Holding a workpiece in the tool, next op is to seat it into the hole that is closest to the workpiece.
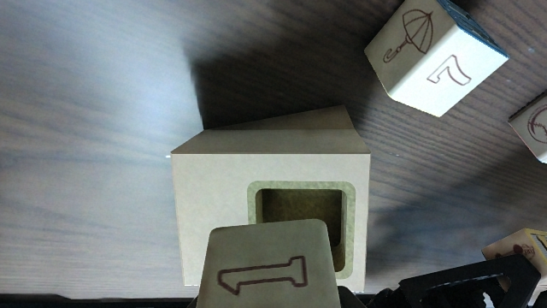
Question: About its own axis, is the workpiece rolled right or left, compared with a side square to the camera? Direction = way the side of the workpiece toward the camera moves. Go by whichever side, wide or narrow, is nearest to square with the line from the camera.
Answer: left

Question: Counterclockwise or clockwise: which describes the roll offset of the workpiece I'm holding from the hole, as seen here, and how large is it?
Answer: Counterclockwise, 5°.

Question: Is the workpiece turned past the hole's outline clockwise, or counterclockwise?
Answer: counterclockwise

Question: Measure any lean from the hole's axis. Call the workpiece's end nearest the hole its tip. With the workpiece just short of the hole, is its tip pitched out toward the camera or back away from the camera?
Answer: Out toward the camera

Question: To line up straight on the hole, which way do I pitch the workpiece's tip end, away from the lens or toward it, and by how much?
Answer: Away from the lens, 20°

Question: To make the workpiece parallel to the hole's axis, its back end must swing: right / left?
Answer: left

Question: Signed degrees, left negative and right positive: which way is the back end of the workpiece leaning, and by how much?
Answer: +7°

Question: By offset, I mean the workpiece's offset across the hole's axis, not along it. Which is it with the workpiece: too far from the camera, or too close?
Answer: Too close to the camera, 5.8 mm.

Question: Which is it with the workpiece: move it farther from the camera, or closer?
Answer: Move it farther from the camera, 5.8 mm.

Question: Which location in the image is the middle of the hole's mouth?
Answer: [300, 231]

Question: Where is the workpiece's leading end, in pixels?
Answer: [273, 260]

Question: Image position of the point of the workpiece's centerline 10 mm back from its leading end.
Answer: [273, 293]

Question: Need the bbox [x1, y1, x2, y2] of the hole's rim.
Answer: [254, 188, 347, 272]

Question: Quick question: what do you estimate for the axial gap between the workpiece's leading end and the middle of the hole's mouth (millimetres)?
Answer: 30.2 mm

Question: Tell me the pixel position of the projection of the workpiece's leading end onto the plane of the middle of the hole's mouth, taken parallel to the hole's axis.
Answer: [281, 214]
